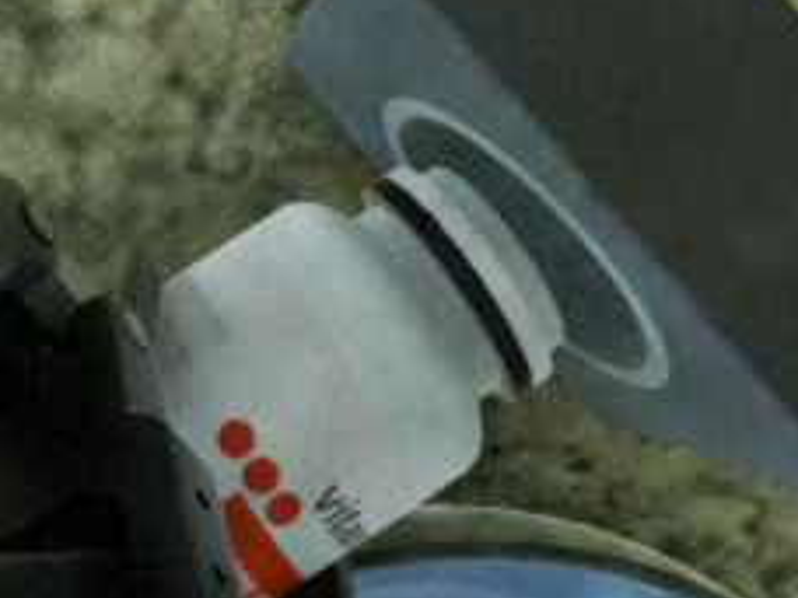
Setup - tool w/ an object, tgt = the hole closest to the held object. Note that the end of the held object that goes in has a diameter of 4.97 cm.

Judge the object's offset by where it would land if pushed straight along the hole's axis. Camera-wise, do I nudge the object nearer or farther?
nearer
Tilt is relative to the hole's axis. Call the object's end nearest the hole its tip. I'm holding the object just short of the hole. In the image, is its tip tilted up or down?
Down
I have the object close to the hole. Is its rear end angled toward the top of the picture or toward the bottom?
Top
